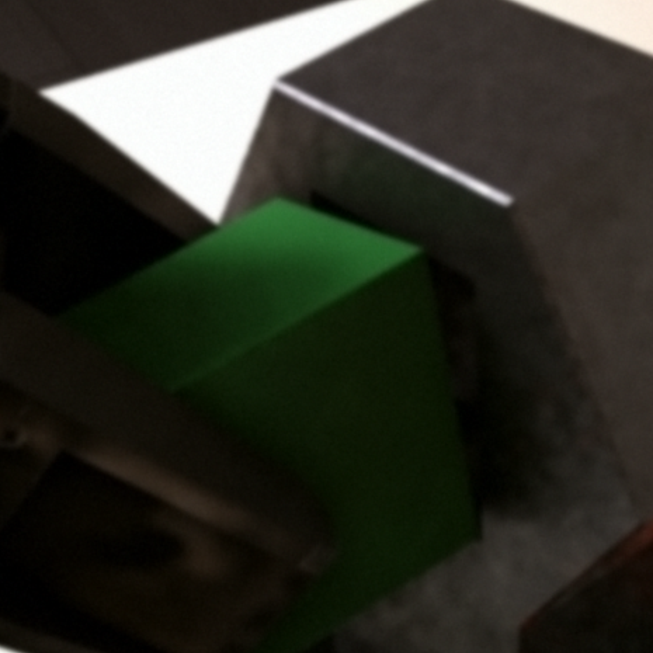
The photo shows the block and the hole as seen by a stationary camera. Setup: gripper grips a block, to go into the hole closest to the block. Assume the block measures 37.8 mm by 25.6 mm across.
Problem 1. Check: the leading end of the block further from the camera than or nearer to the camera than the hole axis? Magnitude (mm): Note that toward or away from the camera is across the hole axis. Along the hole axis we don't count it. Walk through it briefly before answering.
Leading end at (379, 365), hole at (397, 368)
Gap along the axis ≈ 2.5 mm
Pushed straight in, it lands at (396, 355)
Its miss has a component of 6.1 px nearer to the camera
Scale that way ≈ 4.38 px/mm
Offset = 6.1 / 4.38 = 1.4 mm
Answer: nearer, 1.4 mm

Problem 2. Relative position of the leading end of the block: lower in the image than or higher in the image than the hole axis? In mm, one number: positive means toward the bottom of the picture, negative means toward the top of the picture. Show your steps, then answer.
Leading end at (379, 365), hole at (397, 368)
Gap along the axis ≈ 2.5 mm
Pushed straight in, it lands at (396, 355)
Its miss has a component of 11.5 px toward the top of the picture
Scale that way ≈ 8.7 px/mm
Offset = 11.5 / 8.7 = 1.3 mm
Answer: -1.3

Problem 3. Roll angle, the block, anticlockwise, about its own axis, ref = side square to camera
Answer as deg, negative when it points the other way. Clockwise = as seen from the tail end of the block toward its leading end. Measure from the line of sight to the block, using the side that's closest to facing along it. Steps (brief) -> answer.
Across its leading end, its midline runs from (348, 219) to (407, 498)
Square to the camera, that would run from (293, 225) to (466, 508)
So it's rolled about 35° clockwise
Answer: -35

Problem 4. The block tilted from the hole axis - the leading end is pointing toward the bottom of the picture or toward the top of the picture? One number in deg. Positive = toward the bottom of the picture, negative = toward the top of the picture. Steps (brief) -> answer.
Leading end at (379, 365)
10 mm back along its center line: (310, 405)
If it were straight, that would be at (311, 406)
The difference has a component of 1.0 px toward the top of the picture
At about 8.89 px/mm, that's 1.0 / 8.89 = 0.1 mm
Its tail end leans asin(0.1 / 10) = 1° that way, so its leading end points toward the bottom of the picture
Answer: 1

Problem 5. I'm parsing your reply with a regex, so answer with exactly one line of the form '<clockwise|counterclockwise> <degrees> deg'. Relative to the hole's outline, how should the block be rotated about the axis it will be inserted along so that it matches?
clockwise 11 deg

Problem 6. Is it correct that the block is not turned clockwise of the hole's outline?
Yes

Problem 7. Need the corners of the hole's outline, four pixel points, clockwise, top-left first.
(309, 188), (474, 281), (482, 543), (334, 438)

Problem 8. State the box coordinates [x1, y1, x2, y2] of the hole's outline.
[309, 188, 482, 543]

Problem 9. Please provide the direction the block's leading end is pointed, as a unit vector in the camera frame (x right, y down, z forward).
[0.84, -0.46, 0.29]

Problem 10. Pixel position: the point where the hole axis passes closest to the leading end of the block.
(380, 378)
